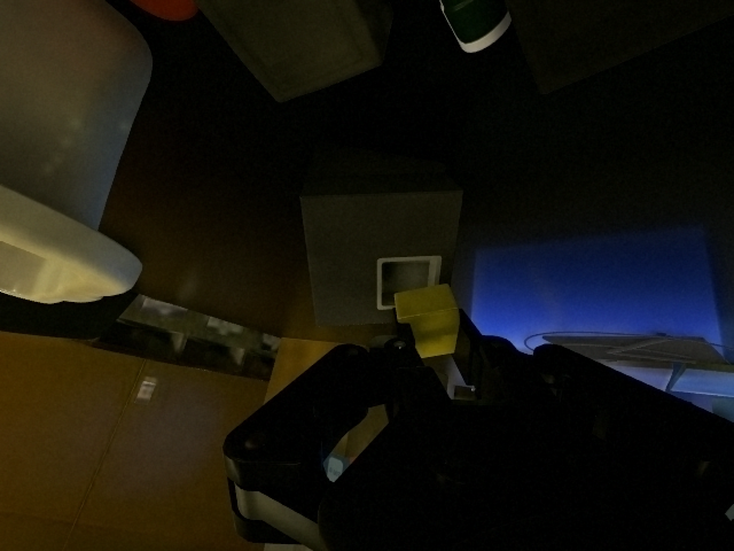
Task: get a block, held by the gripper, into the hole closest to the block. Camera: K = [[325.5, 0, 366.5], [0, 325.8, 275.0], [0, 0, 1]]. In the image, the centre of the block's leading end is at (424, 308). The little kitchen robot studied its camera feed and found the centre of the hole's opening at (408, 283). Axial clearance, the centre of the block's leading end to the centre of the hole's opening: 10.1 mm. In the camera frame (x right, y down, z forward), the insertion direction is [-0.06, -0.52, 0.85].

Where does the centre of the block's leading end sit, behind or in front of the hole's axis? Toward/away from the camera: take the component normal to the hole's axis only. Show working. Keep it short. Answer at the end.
Leading end at (424, 308), hole at (408, 283)
Gap along the axis ≈ 10.1 mm
Pushed straight in, it lands at (420, 297)
Its miss has a component of 16.5 px away from the viewer
Scale that way ≈ 1.49 px/mm
Offset = 16.5 / 1.49 = 11.1 mm
So: behind

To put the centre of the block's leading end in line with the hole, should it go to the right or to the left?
left

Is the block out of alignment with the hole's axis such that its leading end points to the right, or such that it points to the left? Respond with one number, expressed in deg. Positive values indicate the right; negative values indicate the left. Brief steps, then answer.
Leading end at (424, 308)
20 mm back along its center line: (430, 333)
If it were straight, that would be at (433, 333)
The difference has a component of 2.2 px to the left
At about 2.12 px/mm, that's 2.2 / 2.12 = 1.0 mm
Its back end leans asin(1.0 / 20) = 3° that way, so its leading end points to the right
So: 3

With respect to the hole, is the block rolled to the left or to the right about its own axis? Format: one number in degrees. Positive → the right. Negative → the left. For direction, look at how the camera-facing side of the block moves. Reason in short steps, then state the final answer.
Across its leading end, its midline runs from (398, 313) to (450, 303)
Matched to the hole, that would run from (397, 308) to (450, 307)
So it's rolled about 12° to the left
So: -12

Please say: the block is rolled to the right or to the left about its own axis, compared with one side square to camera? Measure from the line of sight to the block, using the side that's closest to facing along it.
right

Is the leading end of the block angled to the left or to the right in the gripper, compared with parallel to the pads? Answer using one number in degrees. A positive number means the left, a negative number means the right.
0

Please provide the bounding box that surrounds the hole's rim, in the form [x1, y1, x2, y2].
[381, 259, 437, 306]

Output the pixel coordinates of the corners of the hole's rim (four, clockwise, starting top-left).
(381, 262), (437, 259), (432, 303), (381, 306)

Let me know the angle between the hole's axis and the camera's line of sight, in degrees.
35

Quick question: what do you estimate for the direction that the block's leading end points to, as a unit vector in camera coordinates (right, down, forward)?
[-0.01, -0.51, 0.86]

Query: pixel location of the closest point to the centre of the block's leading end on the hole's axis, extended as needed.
(411, 294)
